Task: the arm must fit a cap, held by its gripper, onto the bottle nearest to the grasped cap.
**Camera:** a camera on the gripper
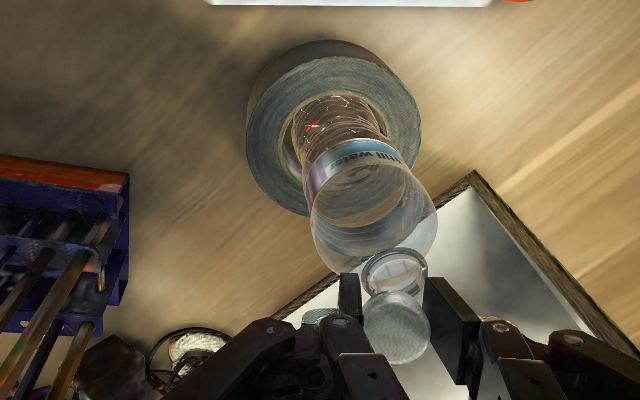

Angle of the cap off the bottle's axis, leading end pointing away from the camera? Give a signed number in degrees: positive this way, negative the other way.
+18.9
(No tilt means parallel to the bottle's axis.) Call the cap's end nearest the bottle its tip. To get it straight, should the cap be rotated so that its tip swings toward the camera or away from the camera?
Toward the camera
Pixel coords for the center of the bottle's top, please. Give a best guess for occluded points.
[401, 291]
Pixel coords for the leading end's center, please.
[391, 321]
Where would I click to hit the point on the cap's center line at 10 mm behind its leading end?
[396, 335]
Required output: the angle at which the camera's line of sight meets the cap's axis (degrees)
31.9 degrees
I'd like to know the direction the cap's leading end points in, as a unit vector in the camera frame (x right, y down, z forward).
[-0.02, -0.25, 0.97]
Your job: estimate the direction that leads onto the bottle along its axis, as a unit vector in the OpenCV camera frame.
[-0.12, -0.53, 0.84]
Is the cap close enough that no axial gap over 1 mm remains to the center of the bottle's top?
No
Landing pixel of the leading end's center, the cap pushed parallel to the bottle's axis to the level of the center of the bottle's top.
[381, 293]
